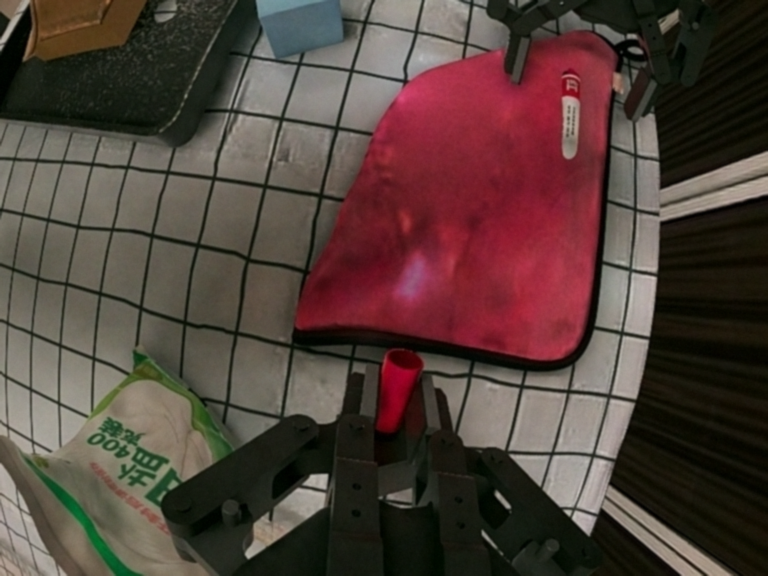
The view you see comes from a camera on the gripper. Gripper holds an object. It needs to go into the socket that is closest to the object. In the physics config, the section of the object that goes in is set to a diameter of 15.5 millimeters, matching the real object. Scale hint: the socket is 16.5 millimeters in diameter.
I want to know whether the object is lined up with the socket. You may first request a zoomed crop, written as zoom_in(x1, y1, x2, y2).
zoom_in(330, 330, 470, 470)
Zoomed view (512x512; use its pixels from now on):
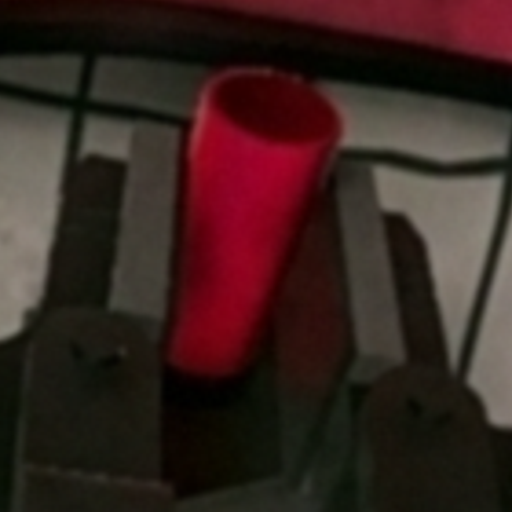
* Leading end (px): (200, 342)
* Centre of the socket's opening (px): (196, 360)
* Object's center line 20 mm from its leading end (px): (239, 222)
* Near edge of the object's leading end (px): (188, 377)
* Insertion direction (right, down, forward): [-0.22, 0.87, 0.44]
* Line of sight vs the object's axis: 49°
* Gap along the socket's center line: 3 mm
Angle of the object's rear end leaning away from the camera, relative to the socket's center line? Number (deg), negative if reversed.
5
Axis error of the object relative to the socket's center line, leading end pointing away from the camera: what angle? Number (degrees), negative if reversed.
-5
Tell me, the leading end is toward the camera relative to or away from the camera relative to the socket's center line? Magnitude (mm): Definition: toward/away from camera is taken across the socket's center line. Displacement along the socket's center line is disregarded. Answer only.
0 mm
